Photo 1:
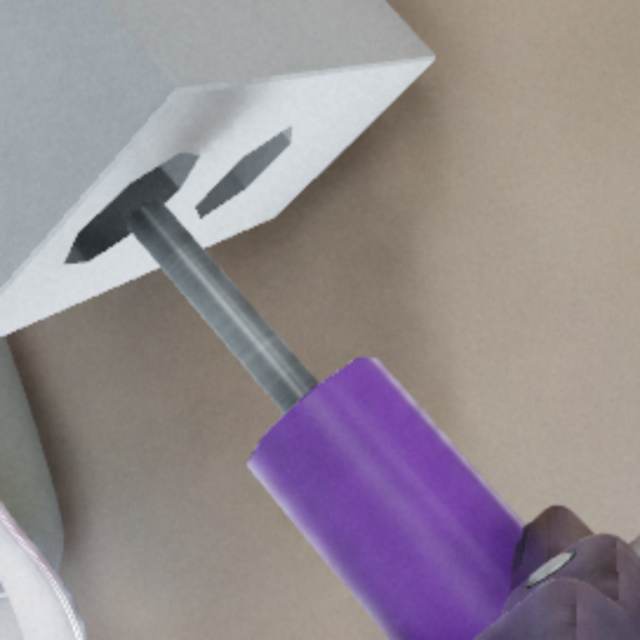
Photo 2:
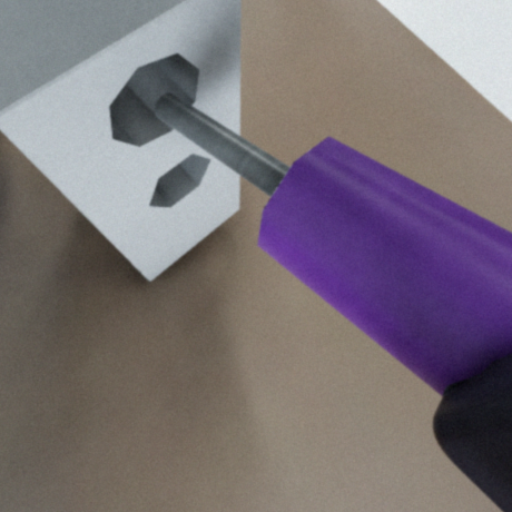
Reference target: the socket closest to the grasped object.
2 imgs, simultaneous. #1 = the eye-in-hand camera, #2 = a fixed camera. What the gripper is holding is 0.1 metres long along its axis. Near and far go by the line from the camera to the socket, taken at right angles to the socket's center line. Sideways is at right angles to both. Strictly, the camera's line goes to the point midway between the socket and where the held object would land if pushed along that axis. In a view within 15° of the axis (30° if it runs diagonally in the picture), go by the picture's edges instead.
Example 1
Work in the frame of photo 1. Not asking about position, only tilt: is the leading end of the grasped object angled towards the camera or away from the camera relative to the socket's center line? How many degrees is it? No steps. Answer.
Away, 11.5 degrees

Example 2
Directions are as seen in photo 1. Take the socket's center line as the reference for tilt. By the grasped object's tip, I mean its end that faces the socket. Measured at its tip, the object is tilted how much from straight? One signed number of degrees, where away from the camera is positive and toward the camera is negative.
+11.5°

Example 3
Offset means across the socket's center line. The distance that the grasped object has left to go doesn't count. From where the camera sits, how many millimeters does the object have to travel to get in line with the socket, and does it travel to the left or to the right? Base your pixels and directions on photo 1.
0.8 mm, to the left

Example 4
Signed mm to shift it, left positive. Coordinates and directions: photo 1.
0.8 mm

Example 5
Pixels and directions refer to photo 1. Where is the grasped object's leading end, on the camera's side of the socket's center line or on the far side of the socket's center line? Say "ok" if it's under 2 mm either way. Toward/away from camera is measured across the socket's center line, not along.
ok
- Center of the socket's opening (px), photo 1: (132, 209)
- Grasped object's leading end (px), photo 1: (142, 211)
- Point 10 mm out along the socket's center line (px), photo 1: (179, 264)
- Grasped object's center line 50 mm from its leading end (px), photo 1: (385, 495)
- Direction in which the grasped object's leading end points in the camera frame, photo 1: [-0.63, -0.72, 0.29]
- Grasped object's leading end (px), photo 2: (163, 104)
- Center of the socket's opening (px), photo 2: (156, 103)
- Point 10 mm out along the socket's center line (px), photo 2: (184, 132)
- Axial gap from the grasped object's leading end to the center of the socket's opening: 1.1 mm
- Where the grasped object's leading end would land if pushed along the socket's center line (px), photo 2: (160, 101)
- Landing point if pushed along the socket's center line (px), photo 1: (136, 205)
